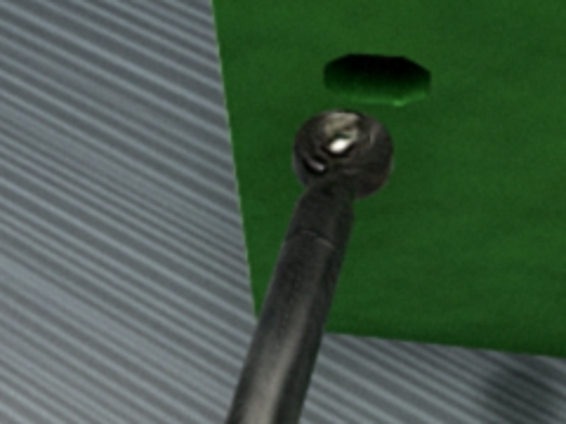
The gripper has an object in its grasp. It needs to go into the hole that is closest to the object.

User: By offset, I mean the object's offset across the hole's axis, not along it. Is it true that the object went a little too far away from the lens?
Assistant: No
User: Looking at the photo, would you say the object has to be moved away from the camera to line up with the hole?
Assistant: Yes
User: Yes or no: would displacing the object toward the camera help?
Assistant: No
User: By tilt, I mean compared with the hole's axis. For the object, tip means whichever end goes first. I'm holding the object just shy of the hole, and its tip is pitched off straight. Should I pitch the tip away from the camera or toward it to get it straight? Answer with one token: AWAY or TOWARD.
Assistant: TOWARD
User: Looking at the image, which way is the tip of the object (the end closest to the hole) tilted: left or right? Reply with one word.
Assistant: right
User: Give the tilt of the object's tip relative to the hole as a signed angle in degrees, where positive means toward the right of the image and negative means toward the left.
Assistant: +6.6°
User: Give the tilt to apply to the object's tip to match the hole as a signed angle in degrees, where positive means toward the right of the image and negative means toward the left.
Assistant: -6.6°
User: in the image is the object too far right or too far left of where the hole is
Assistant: too far left
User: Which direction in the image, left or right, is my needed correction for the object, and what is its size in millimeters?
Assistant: Right, 2 mm
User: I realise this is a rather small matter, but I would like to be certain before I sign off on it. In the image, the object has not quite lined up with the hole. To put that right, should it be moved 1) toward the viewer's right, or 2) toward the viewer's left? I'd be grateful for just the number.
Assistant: 1
